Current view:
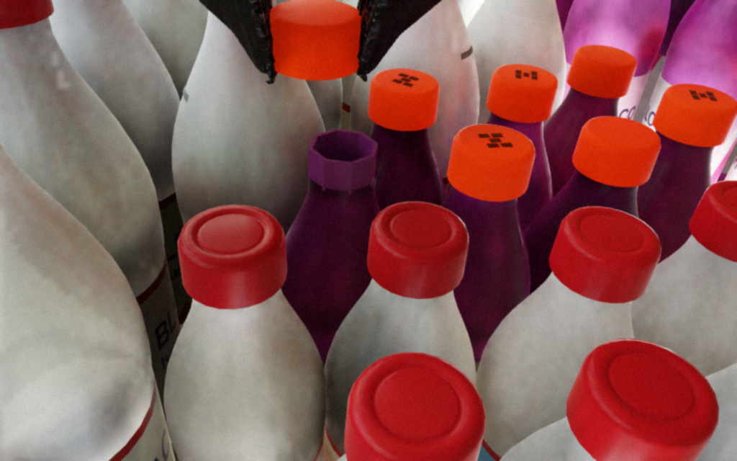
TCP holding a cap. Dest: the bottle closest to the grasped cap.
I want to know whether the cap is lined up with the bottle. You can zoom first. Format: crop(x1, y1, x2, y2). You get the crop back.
crop(220, 0, 440, 220)
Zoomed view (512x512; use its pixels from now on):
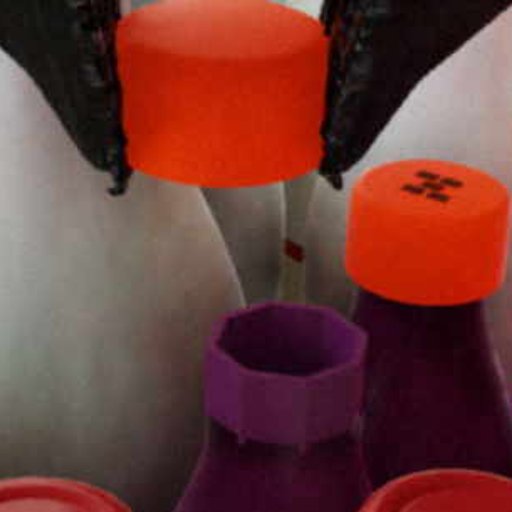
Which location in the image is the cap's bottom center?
[222, 142]
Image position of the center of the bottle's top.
[287, 339]
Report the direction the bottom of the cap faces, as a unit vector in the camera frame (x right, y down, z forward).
[-0.05, 0.79, 0.61]
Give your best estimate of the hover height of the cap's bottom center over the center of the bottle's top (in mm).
30
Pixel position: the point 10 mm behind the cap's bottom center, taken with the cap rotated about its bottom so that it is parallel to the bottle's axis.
[223, 70]
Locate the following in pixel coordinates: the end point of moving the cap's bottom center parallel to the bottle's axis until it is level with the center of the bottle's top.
[221, 332]
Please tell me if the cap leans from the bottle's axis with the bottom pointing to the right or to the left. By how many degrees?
0.7° right
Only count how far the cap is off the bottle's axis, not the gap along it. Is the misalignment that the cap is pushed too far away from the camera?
Yes
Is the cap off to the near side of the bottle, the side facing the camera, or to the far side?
far
